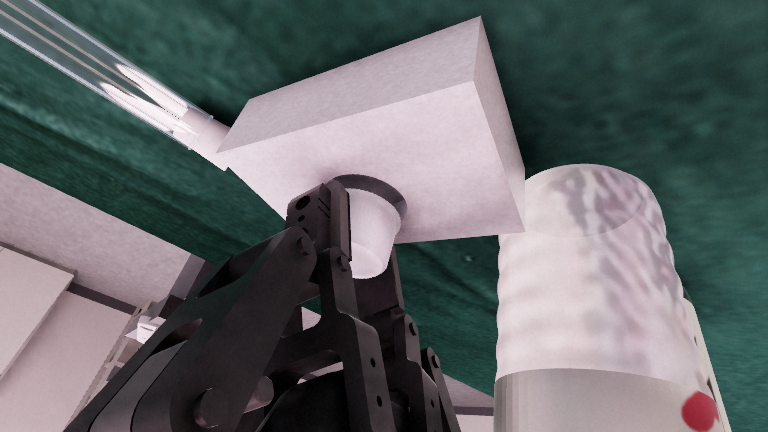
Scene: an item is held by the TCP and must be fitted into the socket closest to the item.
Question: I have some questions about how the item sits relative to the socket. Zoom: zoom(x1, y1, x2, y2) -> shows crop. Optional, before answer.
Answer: zoom(300, 130, 460, 290)
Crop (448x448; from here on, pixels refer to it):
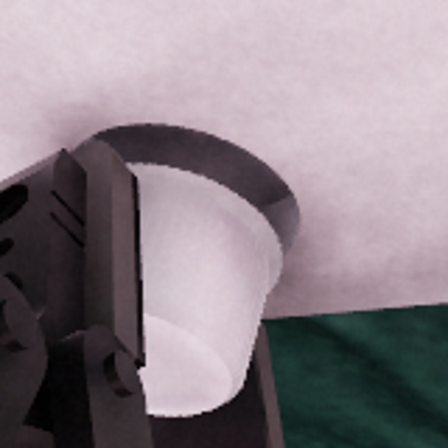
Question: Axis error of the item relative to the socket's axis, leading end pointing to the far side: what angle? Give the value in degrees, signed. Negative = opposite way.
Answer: 1
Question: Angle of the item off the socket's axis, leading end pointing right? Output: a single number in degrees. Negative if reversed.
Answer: 1
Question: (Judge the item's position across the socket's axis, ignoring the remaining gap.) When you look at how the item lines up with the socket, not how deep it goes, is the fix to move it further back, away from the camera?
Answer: No
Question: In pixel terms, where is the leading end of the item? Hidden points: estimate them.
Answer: (170, 239)
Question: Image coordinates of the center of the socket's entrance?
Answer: (181, 205)
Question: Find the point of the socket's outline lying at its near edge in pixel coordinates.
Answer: (203, 131)
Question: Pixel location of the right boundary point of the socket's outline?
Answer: (297, 239)
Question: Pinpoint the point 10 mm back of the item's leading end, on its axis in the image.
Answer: (152, 293)
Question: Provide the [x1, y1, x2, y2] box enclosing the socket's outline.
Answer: [65, 123, 301, 274]
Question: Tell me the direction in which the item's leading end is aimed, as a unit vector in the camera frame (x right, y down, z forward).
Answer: [0.21, -0.79, 0.58]
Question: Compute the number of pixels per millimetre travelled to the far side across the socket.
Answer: 3.9
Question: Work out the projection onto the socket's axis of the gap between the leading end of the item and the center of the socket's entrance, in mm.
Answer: 2.6
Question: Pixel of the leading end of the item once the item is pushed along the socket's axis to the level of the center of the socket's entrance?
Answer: (173, 226)
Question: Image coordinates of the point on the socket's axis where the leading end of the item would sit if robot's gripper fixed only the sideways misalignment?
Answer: (177, 219)
